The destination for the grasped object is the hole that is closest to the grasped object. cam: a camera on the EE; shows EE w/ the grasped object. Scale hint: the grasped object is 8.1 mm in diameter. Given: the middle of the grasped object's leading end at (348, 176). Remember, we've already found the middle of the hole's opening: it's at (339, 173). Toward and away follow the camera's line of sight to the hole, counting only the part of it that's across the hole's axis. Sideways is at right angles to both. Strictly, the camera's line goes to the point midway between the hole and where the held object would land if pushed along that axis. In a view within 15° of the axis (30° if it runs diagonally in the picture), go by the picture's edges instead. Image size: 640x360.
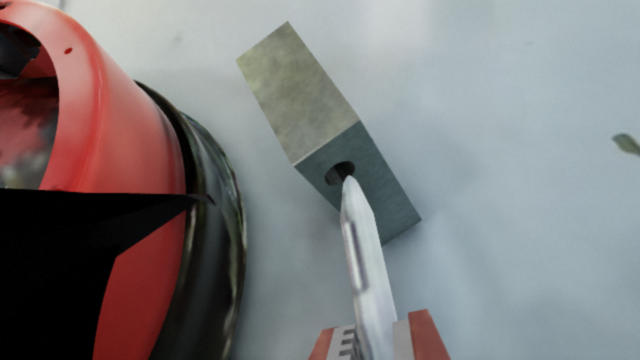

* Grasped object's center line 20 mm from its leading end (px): (361, 239)
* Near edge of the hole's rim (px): (334, 165)
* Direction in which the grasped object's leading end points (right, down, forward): [-0.10, -0.73, 0.67]
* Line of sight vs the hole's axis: 54.4°
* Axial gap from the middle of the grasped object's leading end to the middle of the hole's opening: 0.20 cm
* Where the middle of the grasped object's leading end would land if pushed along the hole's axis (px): (345, 171)
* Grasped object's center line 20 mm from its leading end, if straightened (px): (386, 235)
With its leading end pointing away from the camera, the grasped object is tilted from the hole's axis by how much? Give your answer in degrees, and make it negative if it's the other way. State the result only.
9.3
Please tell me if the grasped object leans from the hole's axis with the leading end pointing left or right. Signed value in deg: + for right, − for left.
15.9
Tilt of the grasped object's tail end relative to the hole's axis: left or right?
Left
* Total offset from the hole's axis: 0.17 cm
